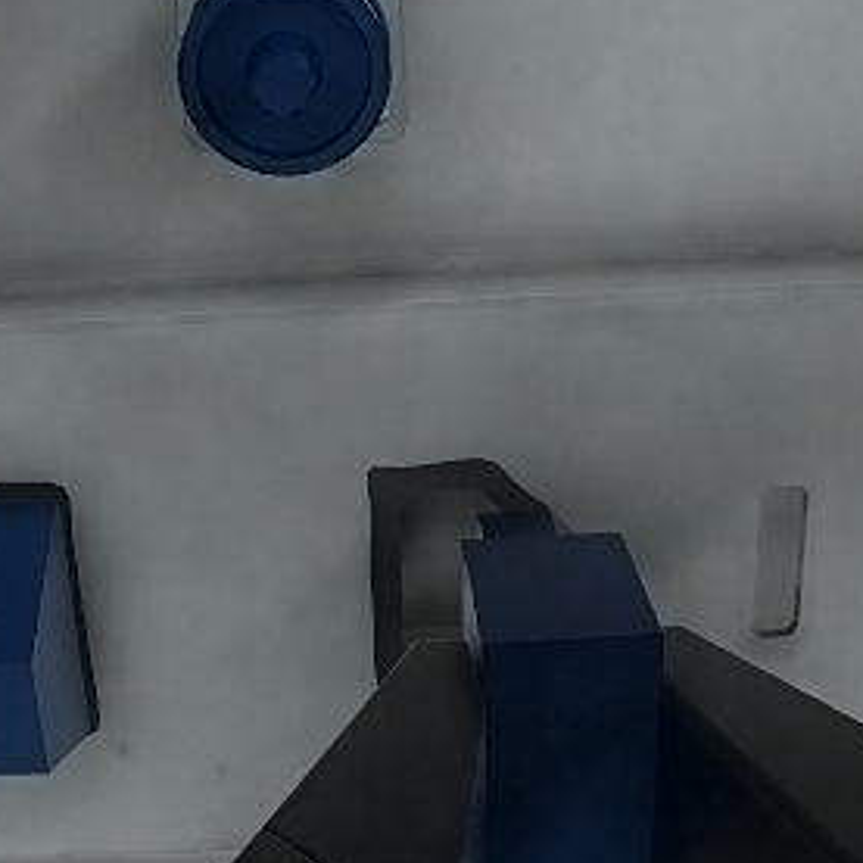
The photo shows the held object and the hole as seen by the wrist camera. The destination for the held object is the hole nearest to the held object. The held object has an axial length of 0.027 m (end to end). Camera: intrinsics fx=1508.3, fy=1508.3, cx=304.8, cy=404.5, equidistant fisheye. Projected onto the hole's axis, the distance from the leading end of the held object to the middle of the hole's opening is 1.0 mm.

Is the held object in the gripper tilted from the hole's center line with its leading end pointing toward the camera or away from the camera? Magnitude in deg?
away, 1°

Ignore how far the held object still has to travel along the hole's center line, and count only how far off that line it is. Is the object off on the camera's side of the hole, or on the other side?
the other side

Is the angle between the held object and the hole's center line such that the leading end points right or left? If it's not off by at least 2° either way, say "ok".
ok

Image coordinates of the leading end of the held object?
(526, 603)

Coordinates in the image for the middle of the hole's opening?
(461, 592)

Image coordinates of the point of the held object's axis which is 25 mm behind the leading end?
(567, 763)

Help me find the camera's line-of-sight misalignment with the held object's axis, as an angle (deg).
27°

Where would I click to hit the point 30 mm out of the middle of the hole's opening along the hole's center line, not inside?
(501, 795)

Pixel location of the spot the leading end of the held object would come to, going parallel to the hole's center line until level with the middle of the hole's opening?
(524, 598)

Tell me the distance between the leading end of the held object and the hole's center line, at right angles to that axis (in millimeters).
5.3 mm
